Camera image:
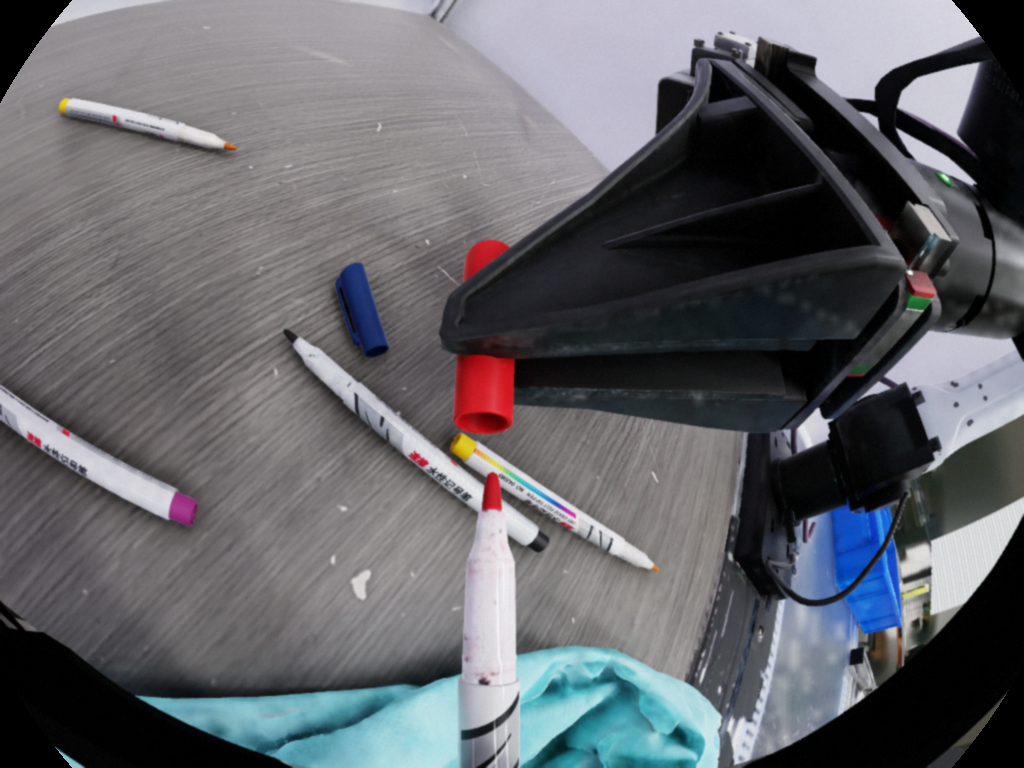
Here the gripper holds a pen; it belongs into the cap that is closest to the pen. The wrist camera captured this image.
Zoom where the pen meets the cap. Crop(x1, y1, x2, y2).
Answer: crop(340, 380, 600, 640)
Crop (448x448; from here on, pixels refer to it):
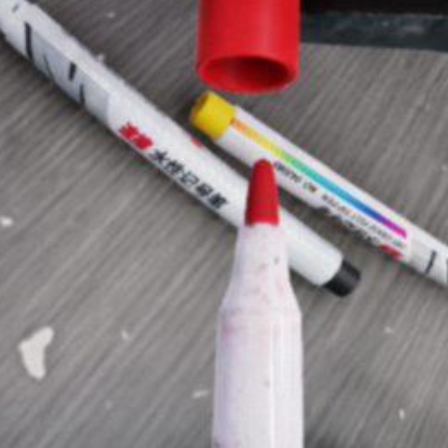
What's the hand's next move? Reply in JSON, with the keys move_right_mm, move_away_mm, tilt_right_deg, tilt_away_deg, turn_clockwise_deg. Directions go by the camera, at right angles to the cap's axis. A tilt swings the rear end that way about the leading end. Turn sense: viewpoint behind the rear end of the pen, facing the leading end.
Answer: {"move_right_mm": -2.1, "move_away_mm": -2.2, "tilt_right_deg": 0, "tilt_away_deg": 0, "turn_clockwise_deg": 0}
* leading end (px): [263, 159]
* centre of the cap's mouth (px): [245, 75]
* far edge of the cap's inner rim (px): [245, 91]
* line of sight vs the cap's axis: 67 degrees
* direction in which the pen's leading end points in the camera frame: [0.01, -0.88, 0.48]
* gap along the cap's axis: 8 mm
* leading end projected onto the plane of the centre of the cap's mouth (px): [265, 83]
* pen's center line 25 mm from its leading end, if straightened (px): [258, 406]
